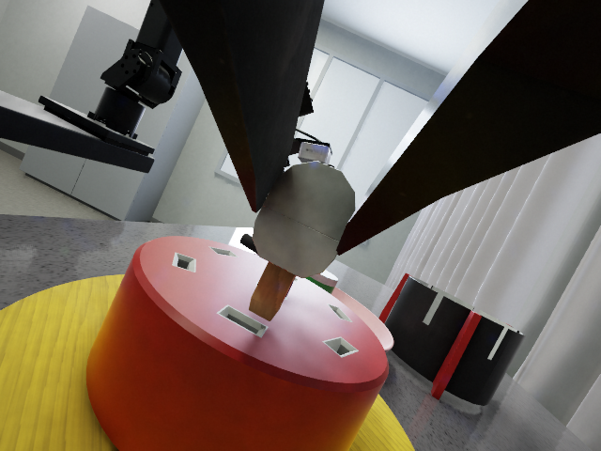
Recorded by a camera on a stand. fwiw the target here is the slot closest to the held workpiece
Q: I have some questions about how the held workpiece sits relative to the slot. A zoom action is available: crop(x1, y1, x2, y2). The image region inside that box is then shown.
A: crop(180, 180, 350, 350)
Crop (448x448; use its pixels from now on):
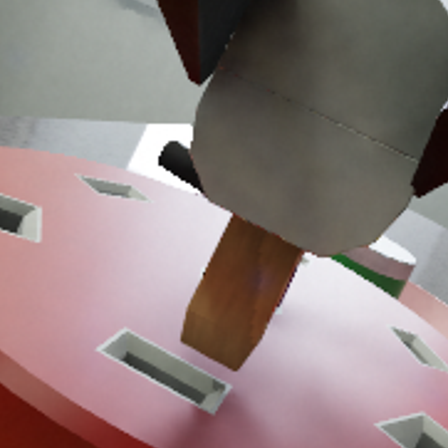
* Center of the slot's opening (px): (166,368)
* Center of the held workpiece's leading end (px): (208,356)
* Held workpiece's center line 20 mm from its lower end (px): (285,196)
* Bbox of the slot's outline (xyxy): [108, 334, 221, 406]
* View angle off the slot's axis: 65°
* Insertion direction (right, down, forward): [-0.44, 0.90, 0.05]
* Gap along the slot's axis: 1.6 mm
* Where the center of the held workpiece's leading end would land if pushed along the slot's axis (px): (202,368)
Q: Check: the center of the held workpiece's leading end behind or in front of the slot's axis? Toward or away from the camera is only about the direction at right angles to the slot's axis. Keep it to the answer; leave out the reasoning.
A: Behind
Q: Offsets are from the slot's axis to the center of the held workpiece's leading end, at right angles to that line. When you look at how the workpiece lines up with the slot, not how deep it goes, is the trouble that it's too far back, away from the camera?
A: Yes
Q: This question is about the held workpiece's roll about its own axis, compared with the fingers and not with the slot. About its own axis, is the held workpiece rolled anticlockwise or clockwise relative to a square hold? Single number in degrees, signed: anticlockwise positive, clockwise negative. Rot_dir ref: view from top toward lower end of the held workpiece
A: 1
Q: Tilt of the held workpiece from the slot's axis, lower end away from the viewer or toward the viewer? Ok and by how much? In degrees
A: Toward, 6°
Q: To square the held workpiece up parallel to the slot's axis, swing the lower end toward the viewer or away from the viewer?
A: Away
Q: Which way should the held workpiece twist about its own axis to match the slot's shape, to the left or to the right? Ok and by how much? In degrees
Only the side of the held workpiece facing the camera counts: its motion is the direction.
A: Right, 3°
